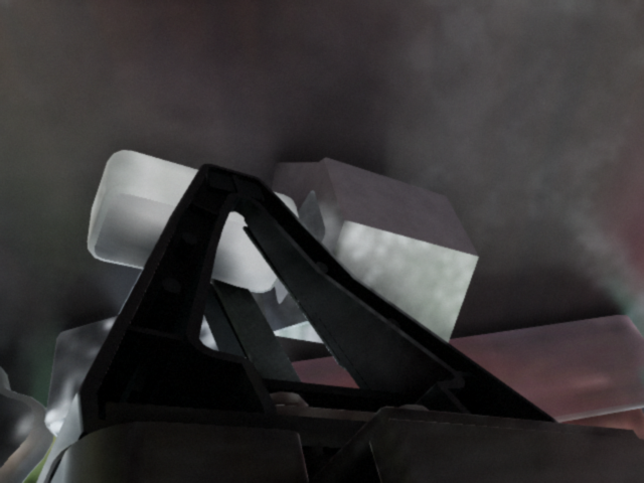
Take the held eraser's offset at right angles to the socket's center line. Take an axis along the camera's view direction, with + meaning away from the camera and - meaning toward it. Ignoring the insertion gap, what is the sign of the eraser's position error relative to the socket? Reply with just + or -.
+
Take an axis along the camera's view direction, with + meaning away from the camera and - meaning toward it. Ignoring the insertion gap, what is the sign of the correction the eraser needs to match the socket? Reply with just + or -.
-
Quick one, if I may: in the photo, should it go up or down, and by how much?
Up, 0.8 mm
